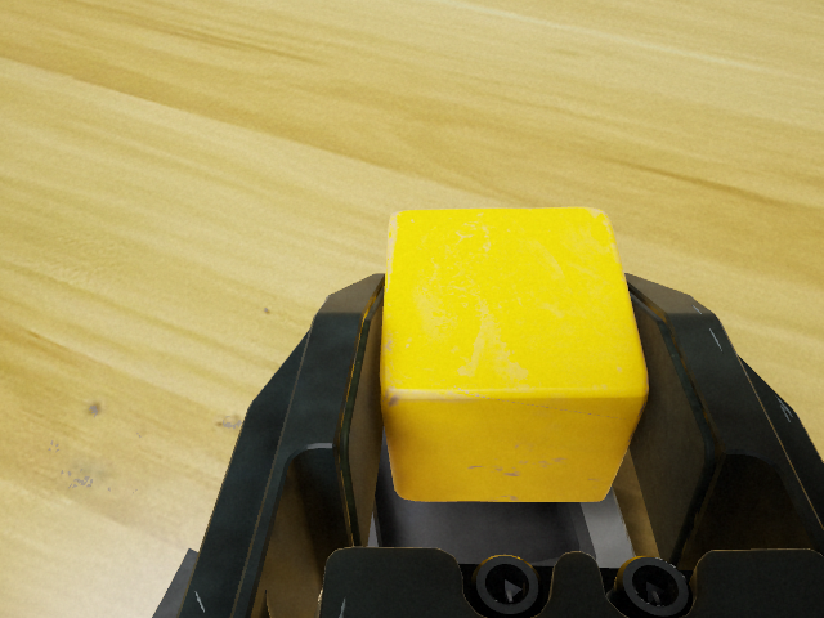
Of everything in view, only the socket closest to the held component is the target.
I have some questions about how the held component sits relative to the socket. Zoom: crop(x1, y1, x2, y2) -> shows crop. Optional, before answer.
crop(240, 118, 740, 618)
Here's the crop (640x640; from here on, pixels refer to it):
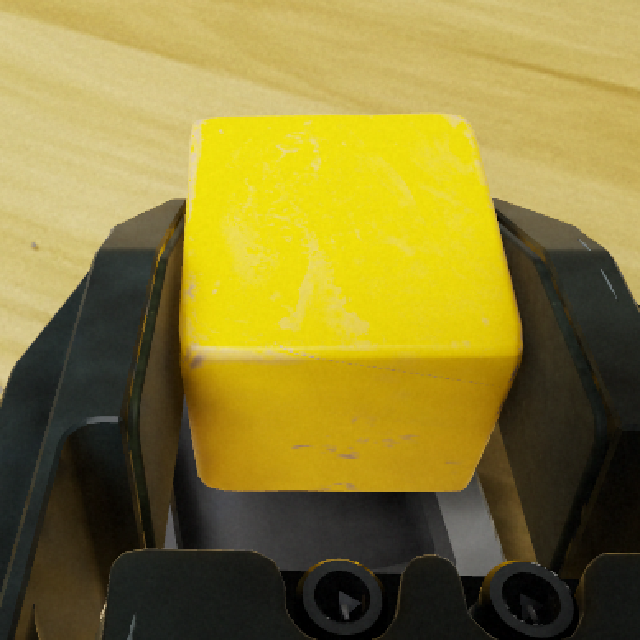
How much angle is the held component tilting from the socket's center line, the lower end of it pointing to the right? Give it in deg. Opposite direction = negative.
-1
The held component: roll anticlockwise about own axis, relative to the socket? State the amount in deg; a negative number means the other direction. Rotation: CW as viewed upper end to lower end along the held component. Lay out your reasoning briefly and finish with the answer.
Across its lower end, its midline runs from x=203, y=377 to x=447, y=375
Matched to the socket, that would run from x=204, y=398 to x=441, y=355
So it's rolled about 11° clockwise
So: -11
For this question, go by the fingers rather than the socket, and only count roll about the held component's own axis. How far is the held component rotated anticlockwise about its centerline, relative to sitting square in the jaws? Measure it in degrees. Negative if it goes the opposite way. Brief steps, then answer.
Across its lower end, its midline runs from x=203, y=377 to x=447, y=375
Square in the fingers, that would run from x=203, y=374 to x=448, y=378
So it's rolled about 1° anticlockwise
So: 1
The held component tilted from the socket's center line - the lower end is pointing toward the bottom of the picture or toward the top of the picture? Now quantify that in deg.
11° down
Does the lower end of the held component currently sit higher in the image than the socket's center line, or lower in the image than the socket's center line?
higher
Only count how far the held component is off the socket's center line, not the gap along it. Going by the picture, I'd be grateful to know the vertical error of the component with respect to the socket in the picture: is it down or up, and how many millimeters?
Up, 7.3 mm
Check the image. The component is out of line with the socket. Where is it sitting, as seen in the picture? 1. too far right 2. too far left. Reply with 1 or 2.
1
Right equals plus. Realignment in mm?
-6.7 mm
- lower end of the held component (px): x=324, y=376
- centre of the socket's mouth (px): x=284, y=456
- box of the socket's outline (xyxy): [148, 323, 437, 609]
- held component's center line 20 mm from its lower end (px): x=331, y=307
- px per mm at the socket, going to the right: 5.4
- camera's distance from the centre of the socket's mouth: 16.3 cm
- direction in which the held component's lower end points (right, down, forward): [0.05, 0.63, 0.78]
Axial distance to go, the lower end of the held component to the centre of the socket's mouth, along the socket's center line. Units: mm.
Can't tell exactly from nearly end-on: about 19 to 36 mm. A look from the side would help.
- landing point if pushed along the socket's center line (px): x=318, y=417
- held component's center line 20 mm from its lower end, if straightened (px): x=331, y=331
